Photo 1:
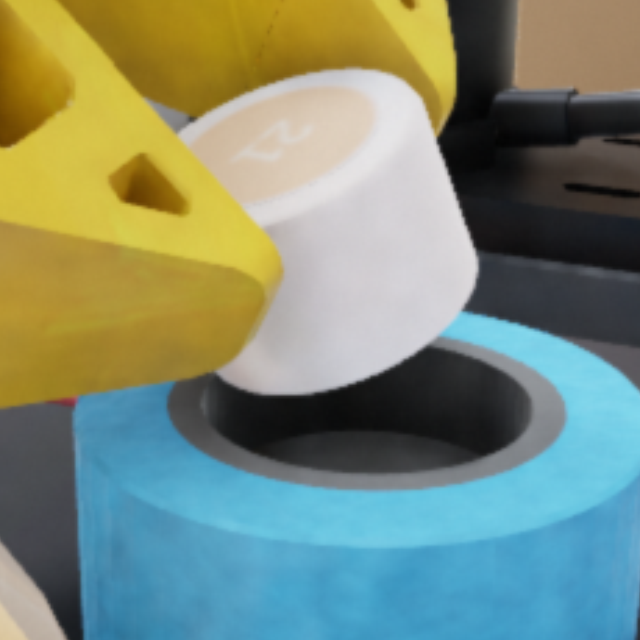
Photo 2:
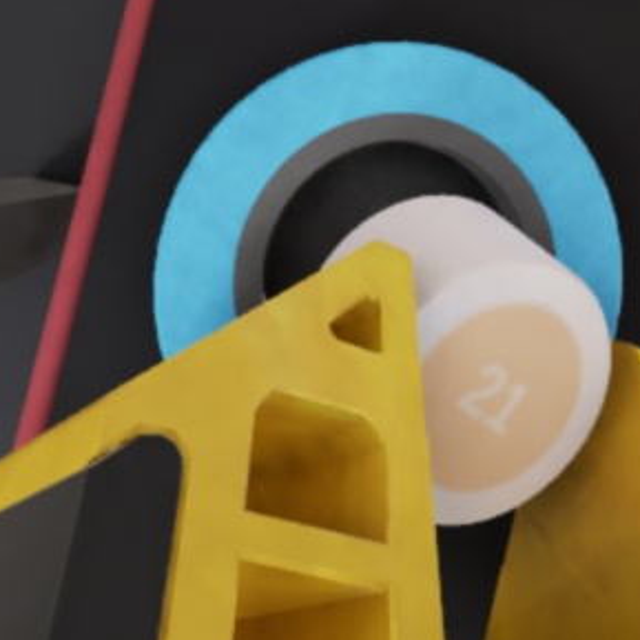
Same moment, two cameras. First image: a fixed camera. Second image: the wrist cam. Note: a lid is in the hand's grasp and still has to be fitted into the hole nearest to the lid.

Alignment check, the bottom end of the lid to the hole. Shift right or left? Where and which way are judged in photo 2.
Left
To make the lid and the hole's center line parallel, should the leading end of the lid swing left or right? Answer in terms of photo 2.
Right
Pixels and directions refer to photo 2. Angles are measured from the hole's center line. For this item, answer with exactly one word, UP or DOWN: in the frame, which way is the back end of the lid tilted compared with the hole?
DOWN
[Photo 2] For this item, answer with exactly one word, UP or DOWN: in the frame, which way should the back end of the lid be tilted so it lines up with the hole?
UP
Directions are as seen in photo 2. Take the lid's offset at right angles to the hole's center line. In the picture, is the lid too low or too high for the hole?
It's too low in the picture.
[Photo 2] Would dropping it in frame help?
No
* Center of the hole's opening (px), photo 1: [368, 400]
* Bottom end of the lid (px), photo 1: [341, 303]
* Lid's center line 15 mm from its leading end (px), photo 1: [288, 177]
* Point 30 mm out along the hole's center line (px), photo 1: [377, 110]
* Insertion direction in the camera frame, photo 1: [-0.05, 0.93, 0.36]
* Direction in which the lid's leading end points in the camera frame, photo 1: [0.29, 0.77, 0.57]
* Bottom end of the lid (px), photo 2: [419, 312]
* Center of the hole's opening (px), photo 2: [400, 275]
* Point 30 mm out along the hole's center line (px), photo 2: [440, 311]
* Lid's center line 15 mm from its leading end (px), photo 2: [478, 378]
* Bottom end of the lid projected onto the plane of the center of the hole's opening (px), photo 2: [407, 299]
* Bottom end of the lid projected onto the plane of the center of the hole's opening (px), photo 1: [339, 401]
